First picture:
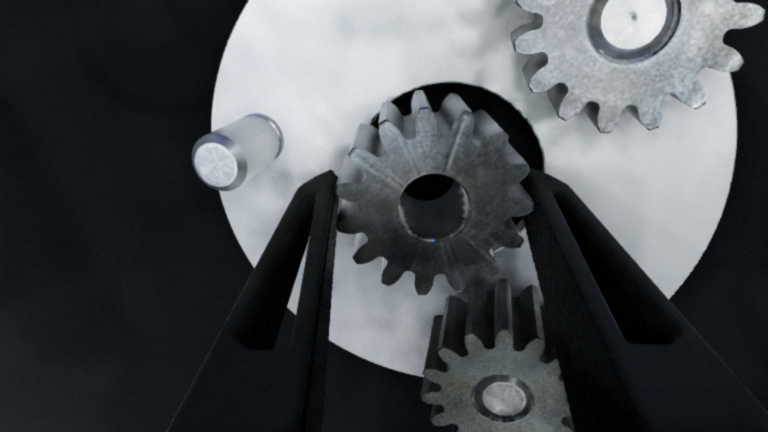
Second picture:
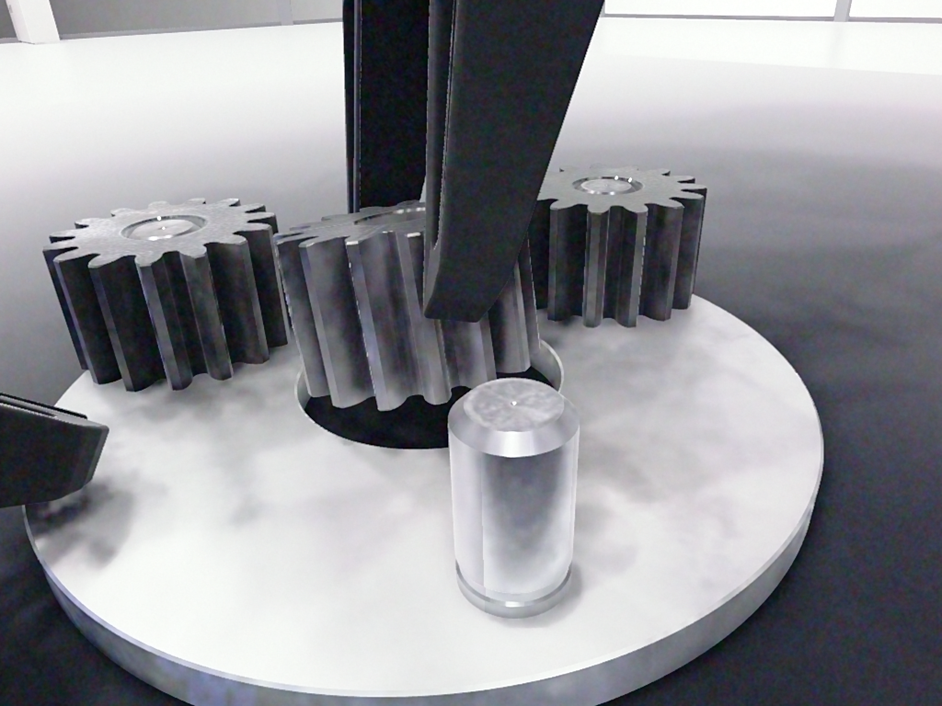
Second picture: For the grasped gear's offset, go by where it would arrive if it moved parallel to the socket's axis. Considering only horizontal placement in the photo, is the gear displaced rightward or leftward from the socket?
It's displaced leftward.
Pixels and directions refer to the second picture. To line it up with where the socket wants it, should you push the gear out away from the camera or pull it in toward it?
Push out
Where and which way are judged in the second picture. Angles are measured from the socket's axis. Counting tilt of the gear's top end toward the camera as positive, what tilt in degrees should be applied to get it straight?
9.2°
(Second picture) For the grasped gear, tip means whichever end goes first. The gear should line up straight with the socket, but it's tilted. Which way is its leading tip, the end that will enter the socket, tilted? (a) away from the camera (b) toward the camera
b
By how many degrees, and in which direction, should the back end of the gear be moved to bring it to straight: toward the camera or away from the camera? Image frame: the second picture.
9.2°, toward the camera
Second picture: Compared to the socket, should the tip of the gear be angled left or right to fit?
Left.
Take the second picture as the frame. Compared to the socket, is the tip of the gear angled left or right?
Right.
